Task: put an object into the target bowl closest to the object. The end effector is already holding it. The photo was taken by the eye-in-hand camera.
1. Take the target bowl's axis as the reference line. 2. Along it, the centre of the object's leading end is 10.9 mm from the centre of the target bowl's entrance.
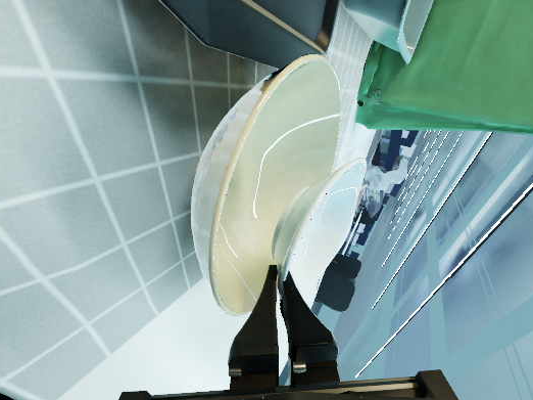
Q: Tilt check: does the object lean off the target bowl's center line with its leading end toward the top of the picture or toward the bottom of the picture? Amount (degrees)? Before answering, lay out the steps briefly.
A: Leading end at x=296, y=225
30 mm back along its center line: x=325, y=240
If it were straight, that would be at x=327, y=238
The difference has a component of 2.1 px toward the bottom of the picture
At about 1.16 px/mm, that's 2.1 / 1.16 = 1.8 mm
Its back end leans asin(1.8 / 30) = 3° that way, so its leading end points toward the top of the picture
Final answer: 3° up
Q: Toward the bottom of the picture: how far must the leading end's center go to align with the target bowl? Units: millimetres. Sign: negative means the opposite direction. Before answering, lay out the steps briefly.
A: Leading end at x=296, y=225, target bowl at x=295, y=208
Gap along the axis ≈ 10.9 mm
Pushed straight in, it lands at x=286, y=221
Its miss has a component of 15.3 px toward the bottom of the picture
Scale that way ≈ 1.06 px/mm
Offset = 15.3 / 1.06 = 14.4 mm
Final answer: -14.4
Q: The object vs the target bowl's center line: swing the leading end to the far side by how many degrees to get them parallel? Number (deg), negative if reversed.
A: -7
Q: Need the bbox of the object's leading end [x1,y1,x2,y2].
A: [271, 185, 318, 262]
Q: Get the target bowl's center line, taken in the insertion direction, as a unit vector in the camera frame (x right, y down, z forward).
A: [-0.87, -0.39, 0.29]
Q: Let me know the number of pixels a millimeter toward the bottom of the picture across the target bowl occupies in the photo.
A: 1.1
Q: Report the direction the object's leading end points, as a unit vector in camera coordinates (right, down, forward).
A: [-0.81, -0.45, 0.39]
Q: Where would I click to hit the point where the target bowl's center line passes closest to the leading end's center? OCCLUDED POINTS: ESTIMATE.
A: x=305, y=212
